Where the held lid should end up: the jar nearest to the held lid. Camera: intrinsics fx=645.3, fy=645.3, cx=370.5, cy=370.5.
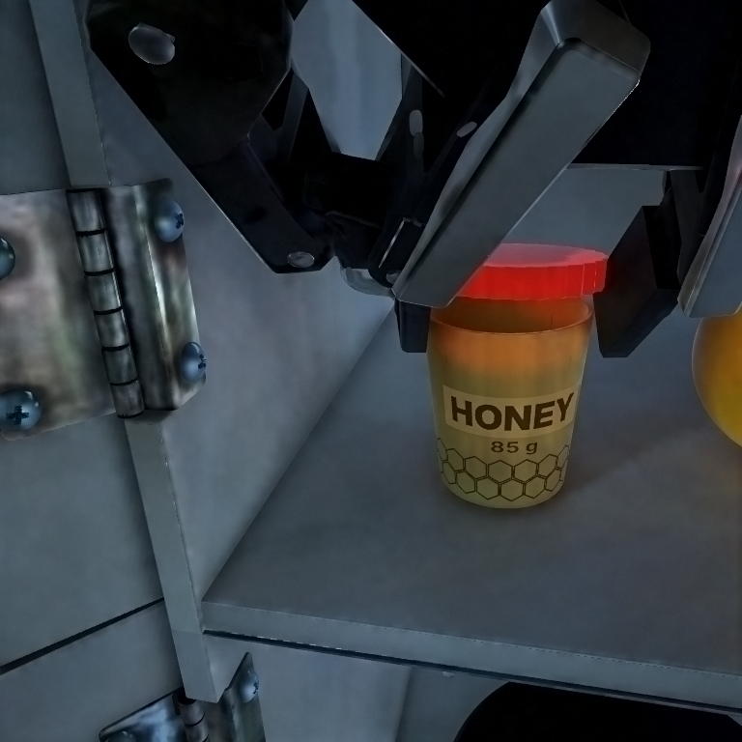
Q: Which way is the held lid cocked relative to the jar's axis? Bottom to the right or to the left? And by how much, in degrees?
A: 1.2° left

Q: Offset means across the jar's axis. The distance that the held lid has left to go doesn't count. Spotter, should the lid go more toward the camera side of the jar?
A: Yes

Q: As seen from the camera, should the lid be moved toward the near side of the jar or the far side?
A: near

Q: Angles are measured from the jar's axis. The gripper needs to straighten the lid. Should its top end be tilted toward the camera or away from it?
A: toward

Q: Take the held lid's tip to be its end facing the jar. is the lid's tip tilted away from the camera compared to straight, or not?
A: no
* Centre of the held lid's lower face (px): (508, 282)
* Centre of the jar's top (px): (506, 306)
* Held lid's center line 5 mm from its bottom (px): (509, 263)
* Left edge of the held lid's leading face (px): (415, 280)
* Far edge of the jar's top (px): (506, 283)
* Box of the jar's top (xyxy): [422, 283, 594, 334]
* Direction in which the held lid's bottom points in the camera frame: [0.01, 0.95, 0.30]
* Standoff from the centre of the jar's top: 5.7 mm
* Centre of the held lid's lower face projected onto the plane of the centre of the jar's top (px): (507, 302)
